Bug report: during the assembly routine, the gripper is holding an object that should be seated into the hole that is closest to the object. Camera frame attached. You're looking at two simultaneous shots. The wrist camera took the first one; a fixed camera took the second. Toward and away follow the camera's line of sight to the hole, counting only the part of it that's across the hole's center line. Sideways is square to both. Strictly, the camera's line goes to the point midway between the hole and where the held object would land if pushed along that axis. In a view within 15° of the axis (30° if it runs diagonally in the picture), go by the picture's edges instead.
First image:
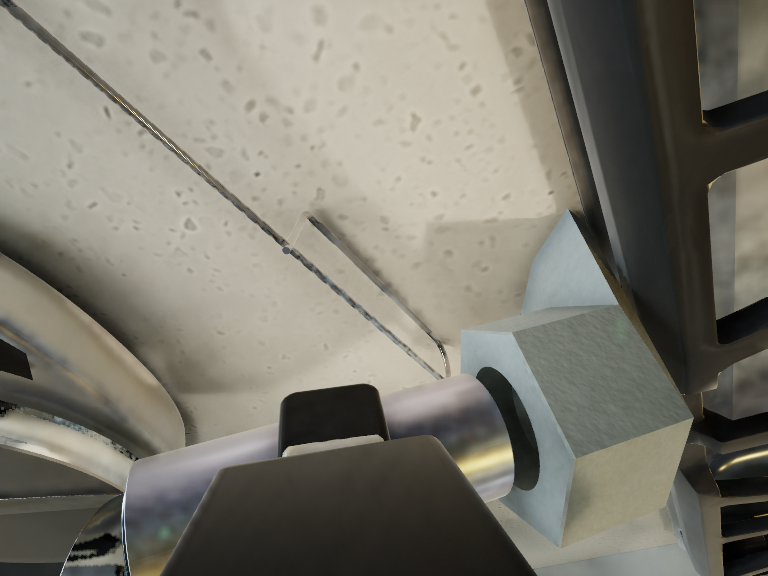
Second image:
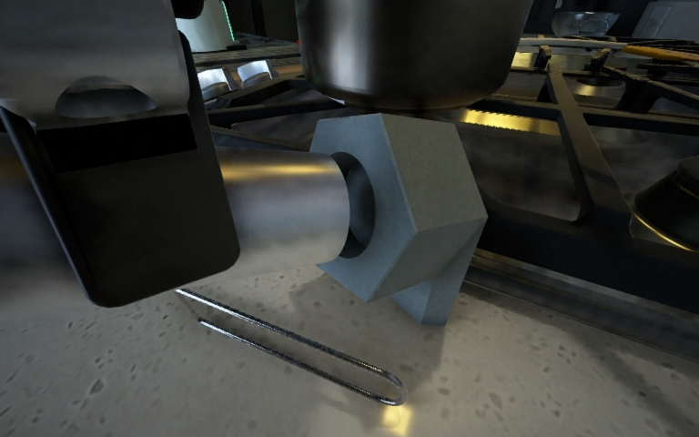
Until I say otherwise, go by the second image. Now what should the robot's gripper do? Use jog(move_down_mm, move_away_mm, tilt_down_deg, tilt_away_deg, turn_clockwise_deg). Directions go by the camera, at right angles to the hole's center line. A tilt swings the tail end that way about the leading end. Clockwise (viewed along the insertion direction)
jog(0.1, -0.4, 2, -2, 0)
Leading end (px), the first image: [480, 433]
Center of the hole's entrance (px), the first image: [503, 426]
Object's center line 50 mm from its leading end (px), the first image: [284, 493]
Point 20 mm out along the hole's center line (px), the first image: [432, 449]
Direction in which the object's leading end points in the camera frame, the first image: [0.94, -0.18, 0.29]
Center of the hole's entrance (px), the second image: [340, 206]
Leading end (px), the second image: [320, 208]
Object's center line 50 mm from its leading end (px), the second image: [82, 222]
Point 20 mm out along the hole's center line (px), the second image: [276, 213]
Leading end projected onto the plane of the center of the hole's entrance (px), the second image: [339, 206]
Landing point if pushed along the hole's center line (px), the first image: [503, 425]
